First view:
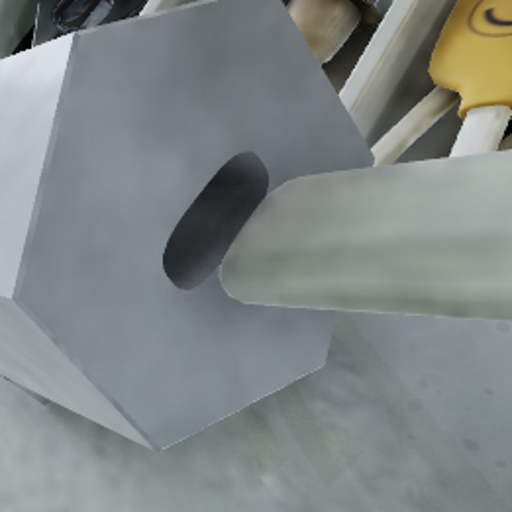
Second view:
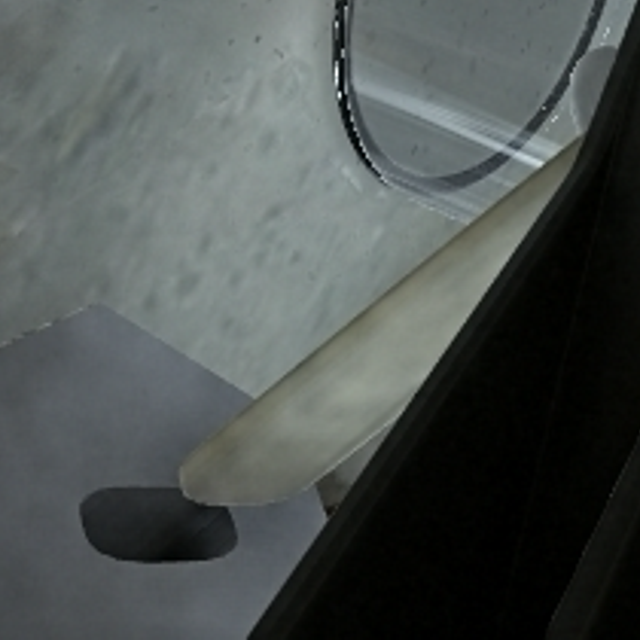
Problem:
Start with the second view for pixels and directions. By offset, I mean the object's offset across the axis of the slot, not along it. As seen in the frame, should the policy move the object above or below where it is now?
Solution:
Above

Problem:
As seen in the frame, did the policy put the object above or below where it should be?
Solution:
Below

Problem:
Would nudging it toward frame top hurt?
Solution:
No

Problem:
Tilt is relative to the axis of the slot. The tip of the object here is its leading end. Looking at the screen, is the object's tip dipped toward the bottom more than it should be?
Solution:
No

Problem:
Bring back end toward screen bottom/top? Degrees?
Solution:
Toward screen top, 2°

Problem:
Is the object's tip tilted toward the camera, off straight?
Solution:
No.

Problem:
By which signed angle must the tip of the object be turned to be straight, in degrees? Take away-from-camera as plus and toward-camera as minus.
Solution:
-5°

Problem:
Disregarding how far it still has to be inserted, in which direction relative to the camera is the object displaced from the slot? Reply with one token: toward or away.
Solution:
away

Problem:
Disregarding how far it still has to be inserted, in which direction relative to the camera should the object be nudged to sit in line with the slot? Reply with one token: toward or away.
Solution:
toward

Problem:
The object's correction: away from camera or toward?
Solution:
Toward the camera.
